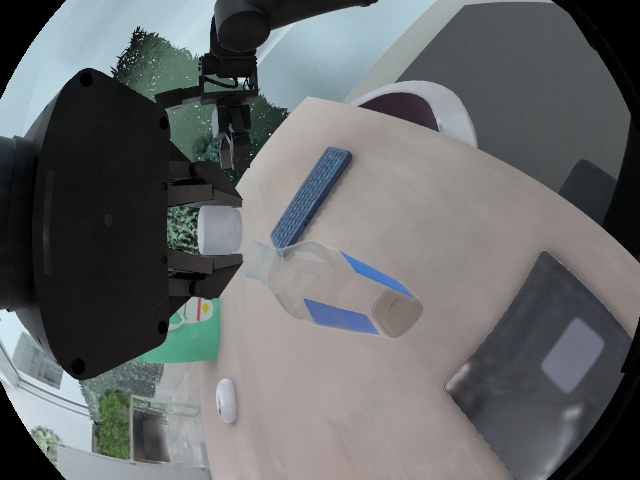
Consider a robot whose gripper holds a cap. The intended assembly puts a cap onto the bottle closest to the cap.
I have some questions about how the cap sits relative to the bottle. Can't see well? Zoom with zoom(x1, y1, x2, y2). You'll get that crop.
zoom(180, 170, 310, 300)
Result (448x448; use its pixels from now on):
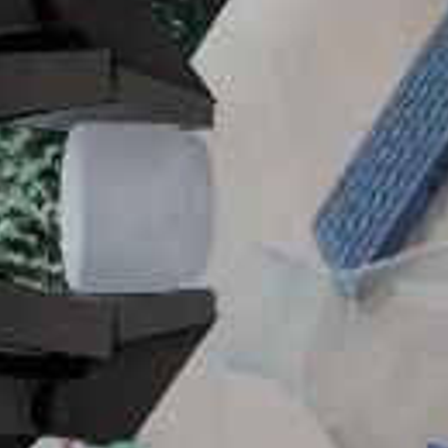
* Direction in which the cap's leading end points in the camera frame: [0.80, -0.01, 0.60]
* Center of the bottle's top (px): (246, 306)
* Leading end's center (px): (192, 207)
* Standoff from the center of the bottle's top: 18 mm
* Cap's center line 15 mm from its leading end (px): (118, 207)
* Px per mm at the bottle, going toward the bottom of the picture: 4.9

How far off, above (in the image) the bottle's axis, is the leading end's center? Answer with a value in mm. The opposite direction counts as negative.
+14

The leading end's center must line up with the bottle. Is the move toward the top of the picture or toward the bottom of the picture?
Down
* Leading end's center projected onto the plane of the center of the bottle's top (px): (271, 242)

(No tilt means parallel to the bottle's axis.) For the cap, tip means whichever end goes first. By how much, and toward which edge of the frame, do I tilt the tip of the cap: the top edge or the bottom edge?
22° toward the bottom edge

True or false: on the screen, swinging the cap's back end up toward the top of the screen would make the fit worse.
False
